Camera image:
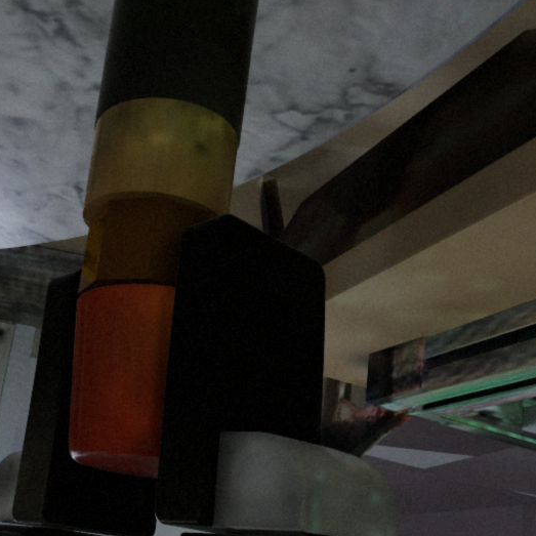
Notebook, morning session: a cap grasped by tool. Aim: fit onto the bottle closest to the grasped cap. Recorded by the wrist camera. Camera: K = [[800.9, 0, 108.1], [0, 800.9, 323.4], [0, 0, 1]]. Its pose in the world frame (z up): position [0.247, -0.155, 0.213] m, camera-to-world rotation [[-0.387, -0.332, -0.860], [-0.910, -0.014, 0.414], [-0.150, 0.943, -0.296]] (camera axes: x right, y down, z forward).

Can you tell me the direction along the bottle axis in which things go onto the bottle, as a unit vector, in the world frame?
[0.00, 0.00, -1.00]
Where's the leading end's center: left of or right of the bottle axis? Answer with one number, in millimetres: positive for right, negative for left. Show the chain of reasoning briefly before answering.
Leading end at (161, 312), bottle at (146, 303)
Gap along the axis ≈ 0.7 mm
Pushed straight on, it lands at (161, 307)
Its miss has a component of 15.5 px right
Scale that way ≈ 7.28 px/mm
Offset = 15.5 / 7.28 = 2.1 mm
Final answer: +2.1
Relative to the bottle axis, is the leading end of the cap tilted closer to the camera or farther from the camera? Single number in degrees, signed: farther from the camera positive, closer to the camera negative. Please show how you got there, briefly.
Leading end at (161, 312)
20 mm back along its center line: (144, 456)
If it were straight, that would be at (141, 456)
The difference has a component of 0.3 px farther from the camera
At about 1.12 px/mm, that's 0.3 / 1.12 = 0.3 mm
Its back end leans asin(0.3 / 20) = 1° that way, so its leading end points closer to the camera
Final answer: -1
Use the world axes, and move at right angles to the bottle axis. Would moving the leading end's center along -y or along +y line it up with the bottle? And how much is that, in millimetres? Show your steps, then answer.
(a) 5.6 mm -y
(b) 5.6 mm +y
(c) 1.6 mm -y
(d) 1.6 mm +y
Move right ≈ -2.1 mm, along [-0.38, -0.92, 0.00]
Move farther from the camera ≈ -0.9 mm, along [-0.92, 0.38, 0.00]
y: -2.1 × -0.92 + -0.9 × 0.38 = 1.6 mm
Final answer: d
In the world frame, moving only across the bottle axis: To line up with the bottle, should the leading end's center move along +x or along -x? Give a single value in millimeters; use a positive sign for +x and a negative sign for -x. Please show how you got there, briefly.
Move right ≈ -2.1 mm, along [-0.38, -0.92, 0.00]
Move farther from the camera ≈ -0.9 mm, along [-0.92, 0.38, 0.00]
x: -2.1 × -0.38 + -0.9 × -0.92 = 1.6 mm
Final answer: +1.6
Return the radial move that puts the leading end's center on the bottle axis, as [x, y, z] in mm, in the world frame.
[1.6, 1.6, 0.0]
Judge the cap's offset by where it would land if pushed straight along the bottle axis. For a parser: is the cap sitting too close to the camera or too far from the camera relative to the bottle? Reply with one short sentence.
It is too far from the camera.
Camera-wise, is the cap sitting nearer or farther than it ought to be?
farther
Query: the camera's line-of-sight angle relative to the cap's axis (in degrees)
72 degrees
